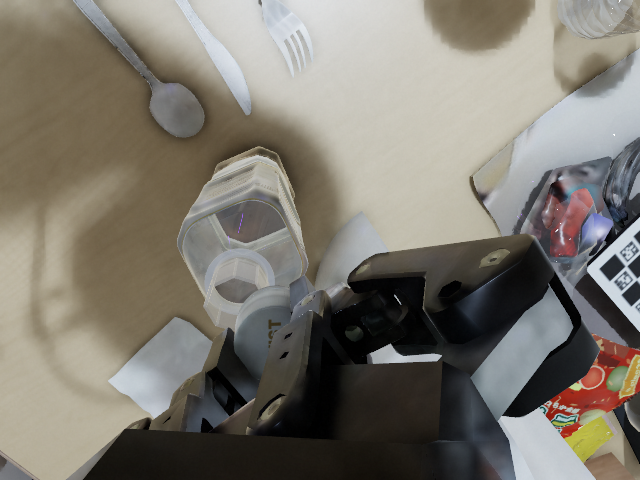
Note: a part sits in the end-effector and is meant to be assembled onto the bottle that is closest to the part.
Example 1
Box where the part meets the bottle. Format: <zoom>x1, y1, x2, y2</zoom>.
<zoom>200, 200, 440, 440</zoom>
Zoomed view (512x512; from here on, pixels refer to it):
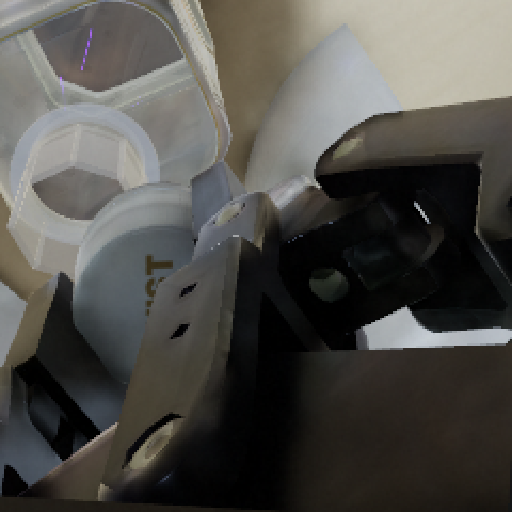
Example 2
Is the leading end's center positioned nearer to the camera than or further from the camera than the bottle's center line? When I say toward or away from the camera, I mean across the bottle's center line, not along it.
further
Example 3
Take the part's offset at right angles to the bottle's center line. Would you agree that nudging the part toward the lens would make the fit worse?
No
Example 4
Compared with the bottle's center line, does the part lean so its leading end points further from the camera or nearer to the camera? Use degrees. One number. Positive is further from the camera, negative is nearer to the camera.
11.0
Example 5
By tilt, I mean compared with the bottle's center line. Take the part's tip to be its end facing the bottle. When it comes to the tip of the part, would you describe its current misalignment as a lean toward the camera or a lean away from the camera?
Away
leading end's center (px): x=159, y=263
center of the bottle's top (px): x=78, y=223
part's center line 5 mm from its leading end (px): x=159, y=273
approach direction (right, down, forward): [-0.10, -0.34, 0.93]
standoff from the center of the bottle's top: 5.9 mm
